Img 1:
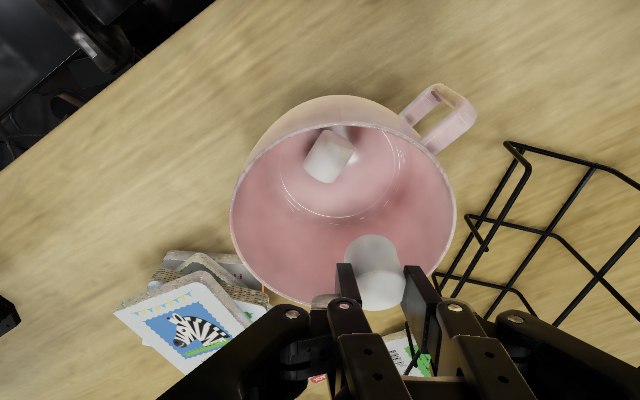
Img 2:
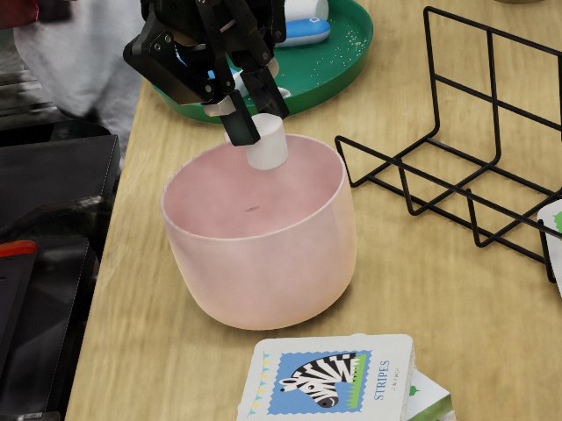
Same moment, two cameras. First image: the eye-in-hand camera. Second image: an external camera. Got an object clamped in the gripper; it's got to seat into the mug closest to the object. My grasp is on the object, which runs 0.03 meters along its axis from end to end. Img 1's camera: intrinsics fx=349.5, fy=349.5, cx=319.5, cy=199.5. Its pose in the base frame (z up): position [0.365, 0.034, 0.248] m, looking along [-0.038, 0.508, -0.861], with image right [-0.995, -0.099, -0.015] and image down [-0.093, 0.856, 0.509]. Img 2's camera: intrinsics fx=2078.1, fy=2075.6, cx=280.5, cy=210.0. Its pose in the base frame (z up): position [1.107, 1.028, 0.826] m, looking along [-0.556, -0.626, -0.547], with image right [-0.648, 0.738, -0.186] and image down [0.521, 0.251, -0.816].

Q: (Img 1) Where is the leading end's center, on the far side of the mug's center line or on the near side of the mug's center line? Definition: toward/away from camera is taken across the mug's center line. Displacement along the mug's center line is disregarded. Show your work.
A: Img 1: leading end at (368, 252), mug at (341, 227)
Img 2: leading end at (268, 161), mug at (253, 189)
Let g be the gap along the axis, d the offset away from img 1's camera, and s the offset to the right in img 1
s ≈ 13.5 mm
In img 1 it looks 14.0 mm out along the axis: 0.58 g + 0.82 d - 0.05 s = 14.0
In img 2 it looks 16.1 mm out along the axis: 0.84 g - 0.31 d + 0.44 s = 16.1
Solving: g = 14.8 mm, d = 7.4 mm
Final answer: Far side

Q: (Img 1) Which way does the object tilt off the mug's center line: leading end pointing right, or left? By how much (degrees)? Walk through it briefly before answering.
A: Leading end at (368, 252)
20 mm back along its center line: (374, 278)
If it were straight, that would be at (373, 278)
The difference has a component of 1.3 px right
At about 2.07 px/mm, that's 1.3 / 2.07 = 0.6 mm
Its back end leans asin(0.6 / 20) = 2° that way, so its leading end points left
Final answer: 2 degrees left
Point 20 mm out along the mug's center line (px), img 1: (342, 250)
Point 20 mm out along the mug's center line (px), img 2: (247, 164)
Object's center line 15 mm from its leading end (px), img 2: (264, 142)
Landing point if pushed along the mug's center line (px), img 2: (272, 179)
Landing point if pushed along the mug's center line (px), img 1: (366, 235)
